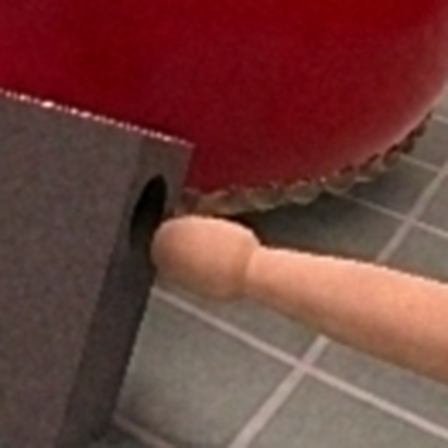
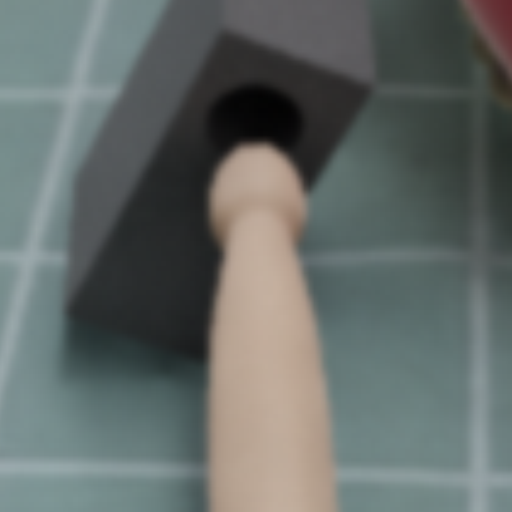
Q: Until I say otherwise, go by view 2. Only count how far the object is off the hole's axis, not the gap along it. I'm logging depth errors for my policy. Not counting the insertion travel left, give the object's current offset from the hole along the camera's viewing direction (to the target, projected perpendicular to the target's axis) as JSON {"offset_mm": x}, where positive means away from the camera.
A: {"offset_mm": 4.9}
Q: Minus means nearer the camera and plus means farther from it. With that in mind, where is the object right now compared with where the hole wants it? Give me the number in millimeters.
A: +4.9 mm
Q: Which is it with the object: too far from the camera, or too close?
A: Too far from the camera, 4.9 mm.
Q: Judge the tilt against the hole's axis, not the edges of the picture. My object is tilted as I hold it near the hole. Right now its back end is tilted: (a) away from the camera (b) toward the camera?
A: b
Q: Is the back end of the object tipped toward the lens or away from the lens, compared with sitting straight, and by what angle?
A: Toward the lens, 2°
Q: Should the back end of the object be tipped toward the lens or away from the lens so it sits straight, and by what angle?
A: Away from the lens, 2°
